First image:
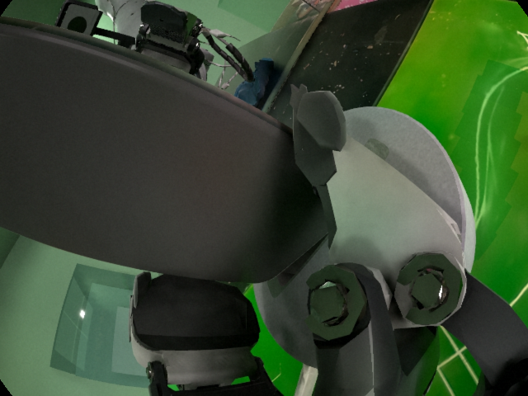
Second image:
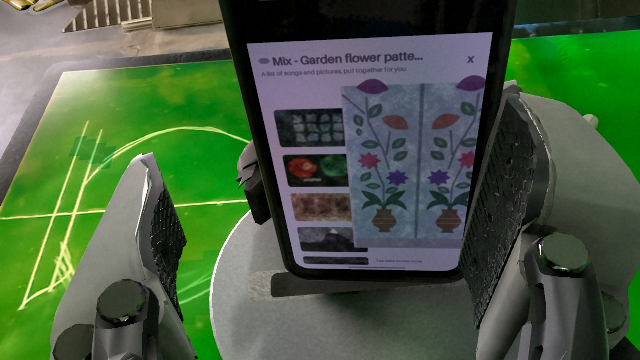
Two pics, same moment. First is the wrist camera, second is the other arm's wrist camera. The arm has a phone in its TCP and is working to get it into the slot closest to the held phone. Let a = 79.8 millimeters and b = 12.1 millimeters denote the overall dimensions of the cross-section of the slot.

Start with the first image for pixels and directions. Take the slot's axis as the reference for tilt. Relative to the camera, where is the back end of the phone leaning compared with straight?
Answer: Toward the camera
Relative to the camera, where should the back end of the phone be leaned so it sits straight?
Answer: Away from the camera
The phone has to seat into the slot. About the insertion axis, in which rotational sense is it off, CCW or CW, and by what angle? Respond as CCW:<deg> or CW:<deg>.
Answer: CW:9
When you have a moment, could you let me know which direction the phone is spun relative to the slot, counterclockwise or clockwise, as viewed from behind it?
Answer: Clockwise
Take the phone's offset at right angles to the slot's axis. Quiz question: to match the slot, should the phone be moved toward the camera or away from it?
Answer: Toward it
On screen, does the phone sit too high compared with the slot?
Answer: No
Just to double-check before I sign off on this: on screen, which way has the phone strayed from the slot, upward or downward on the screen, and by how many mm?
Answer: Downward, 5.7 mm
